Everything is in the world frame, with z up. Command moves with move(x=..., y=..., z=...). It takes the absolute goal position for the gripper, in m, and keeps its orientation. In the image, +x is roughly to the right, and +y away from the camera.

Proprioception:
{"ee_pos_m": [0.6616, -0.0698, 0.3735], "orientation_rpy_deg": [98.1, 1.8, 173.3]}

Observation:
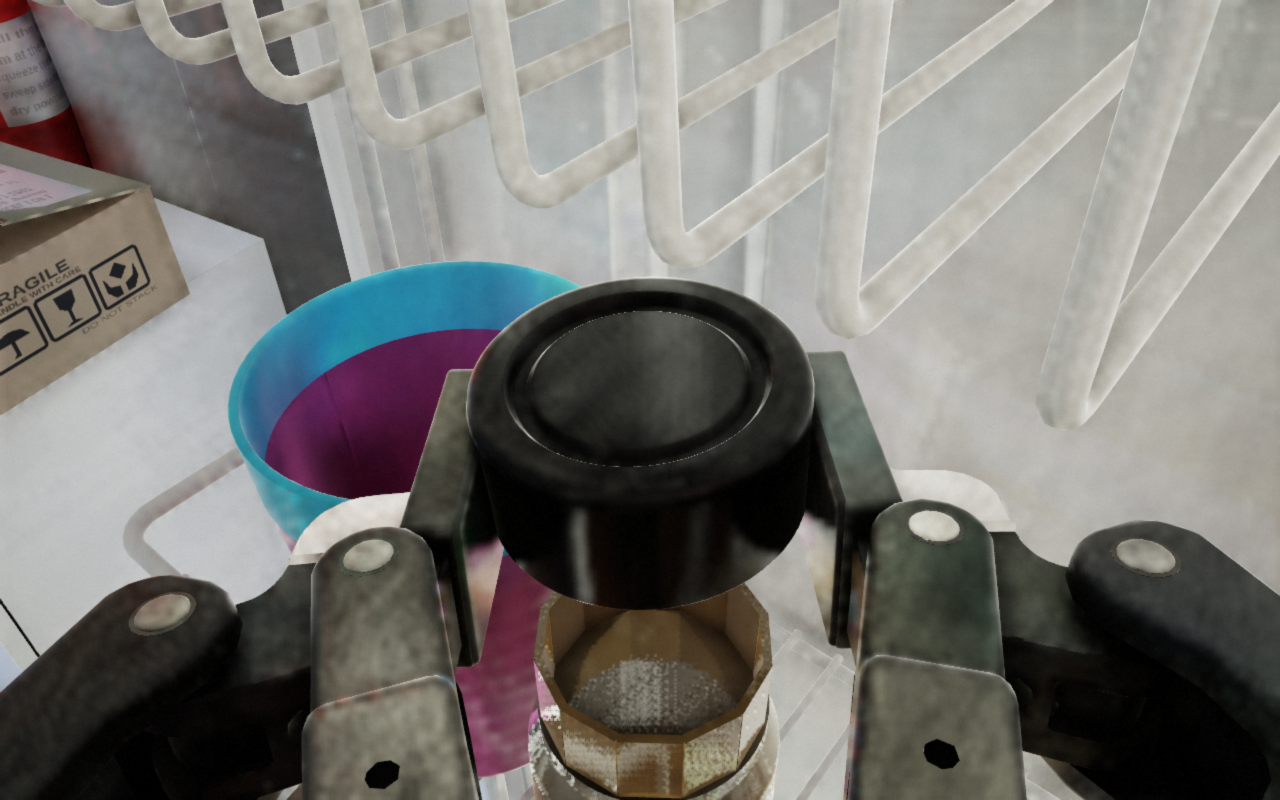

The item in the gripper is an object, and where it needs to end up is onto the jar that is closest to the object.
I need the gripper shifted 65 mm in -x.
move(x=0.5966, y=-0.0698, z=0.3735)

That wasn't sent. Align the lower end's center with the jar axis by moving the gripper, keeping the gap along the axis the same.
move(x=0.6619, y=-0.0716, z=0.3735)

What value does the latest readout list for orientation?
[98.1, 1.8, 173.3]
